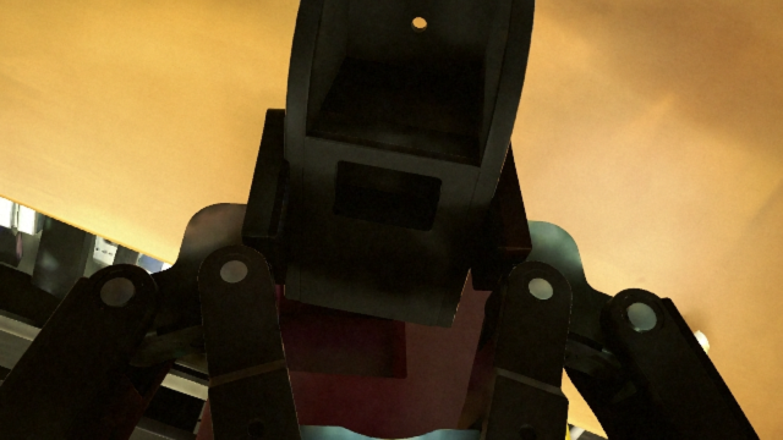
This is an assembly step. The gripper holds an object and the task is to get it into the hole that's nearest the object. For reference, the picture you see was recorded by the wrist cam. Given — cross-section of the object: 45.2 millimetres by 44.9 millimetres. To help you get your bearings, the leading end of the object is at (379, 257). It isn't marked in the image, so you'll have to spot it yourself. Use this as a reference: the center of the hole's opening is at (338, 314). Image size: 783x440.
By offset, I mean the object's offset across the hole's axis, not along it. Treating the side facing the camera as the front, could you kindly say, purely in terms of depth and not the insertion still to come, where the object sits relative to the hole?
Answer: In front of it

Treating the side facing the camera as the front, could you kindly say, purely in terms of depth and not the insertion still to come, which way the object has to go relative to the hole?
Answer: Toward the back

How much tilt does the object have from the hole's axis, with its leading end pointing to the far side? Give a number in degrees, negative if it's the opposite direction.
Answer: 0

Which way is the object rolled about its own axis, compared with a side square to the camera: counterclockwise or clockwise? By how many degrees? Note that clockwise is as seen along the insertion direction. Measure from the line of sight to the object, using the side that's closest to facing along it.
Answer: clockwise, 2 deg

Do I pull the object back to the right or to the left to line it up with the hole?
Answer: left

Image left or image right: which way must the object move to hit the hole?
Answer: Image left

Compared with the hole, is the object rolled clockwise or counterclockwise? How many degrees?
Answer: clockwise, 8 deg

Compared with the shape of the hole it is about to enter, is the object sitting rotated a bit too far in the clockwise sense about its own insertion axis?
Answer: Yes

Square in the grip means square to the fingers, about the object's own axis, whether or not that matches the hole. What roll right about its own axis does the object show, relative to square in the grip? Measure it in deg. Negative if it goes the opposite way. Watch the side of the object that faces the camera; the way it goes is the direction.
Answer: -9

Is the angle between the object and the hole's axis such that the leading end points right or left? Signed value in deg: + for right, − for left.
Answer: 0
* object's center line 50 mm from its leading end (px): (403, 106)
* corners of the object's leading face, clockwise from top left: (321, 198), (456, 222), (450, 331), (283, 300)
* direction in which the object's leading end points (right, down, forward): [-0.13, 0.76, 0.64]
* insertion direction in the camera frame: [-0.14, 0.76, 0.64]
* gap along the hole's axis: 3.4 cm
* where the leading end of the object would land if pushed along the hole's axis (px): (366, 328)
